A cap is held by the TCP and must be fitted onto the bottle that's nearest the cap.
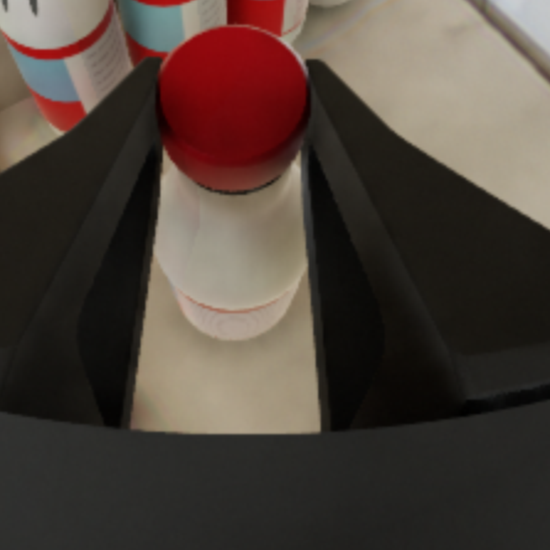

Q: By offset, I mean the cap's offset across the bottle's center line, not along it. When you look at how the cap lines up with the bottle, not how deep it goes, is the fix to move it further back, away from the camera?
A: No

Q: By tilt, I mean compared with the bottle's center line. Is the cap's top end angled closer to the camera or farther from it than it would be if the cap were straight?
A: It's angled closer to the camera.

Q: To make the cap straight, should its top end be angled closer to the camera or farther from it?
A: It should be angled farther from the camera.
